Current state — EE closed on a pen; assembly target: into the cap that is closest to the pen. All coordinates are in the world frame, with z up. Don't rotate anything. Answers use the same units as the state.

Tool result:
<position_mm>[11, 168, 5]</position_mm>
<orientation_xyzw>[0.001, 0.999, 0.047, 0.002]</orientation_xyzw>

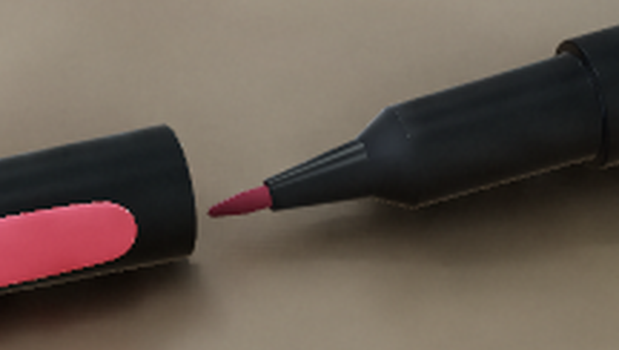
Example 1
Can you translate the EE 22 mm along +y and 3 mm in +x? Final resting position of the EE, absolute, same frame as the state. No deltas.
[14, 190, 5]

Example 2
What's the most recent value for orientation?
[0.001, 0.999, 0.047, 0.002]
